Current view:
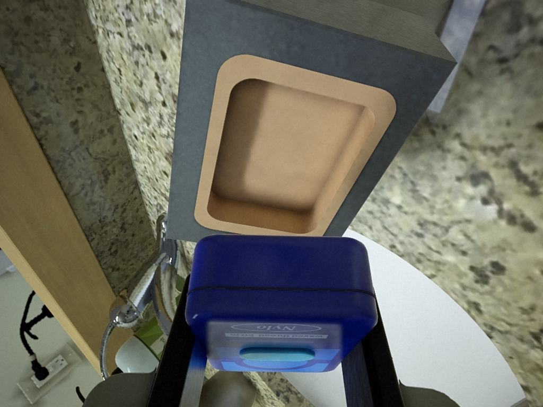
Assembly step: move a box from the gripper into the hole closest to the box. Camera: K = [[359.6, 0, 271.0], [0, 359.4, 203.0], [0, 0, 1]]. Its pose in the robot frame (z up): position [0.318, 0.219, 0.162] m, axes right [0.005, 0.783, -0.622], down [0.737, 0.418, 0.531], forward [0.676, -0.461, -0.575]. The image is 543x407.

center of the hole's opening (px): [281, 171]
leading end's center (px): [277, 282]
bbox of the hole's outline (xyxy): [204, 72, 383, 236]
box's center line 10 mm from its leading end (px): [277, 318]
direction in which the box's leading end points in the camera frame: [0.01, -0.82, 0.57]
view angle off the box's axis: 68°
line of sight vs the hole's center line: 42°
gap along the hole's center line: 38.5 mm
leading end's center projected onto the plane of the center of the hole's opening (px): [275, 185]

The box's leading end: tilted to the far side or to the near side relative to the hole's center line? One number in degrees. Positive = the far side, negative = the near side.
-9

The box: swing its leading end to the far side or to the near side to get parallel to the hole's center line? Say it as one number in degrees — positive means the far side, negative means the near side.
9

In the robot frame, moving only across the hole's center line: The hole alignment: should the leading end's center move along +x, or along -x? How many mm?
6.5 mm -x

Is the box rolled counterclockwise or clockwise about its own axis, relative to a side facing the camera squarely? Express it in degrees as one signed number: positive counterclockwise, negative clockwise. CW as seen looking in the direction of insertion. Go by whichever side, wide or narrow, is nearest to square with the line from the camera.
-2

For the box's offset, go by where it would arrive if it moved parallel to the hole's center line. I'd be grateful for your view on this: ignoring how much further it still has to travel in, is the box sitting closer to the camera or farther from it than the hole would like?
farther

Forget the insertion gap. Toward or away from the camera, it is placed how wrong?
Too far away from the camera

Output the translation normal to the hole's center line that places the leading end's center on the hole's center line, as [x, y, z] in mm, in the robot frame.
[-6.5, 1.7, -0.7]

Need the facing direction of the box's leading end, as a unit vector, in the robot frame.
[-0.22, -0.60, -0.77]

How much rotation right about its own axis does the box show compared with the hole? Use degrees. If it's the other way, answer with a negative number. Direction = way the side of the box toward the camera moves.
-13

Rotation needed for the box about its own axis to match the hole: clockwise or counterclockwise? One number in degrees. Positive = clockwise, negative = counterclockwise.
13

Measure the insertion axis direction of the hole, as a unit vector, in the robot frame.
[-0.08, -0.62, -0.78]
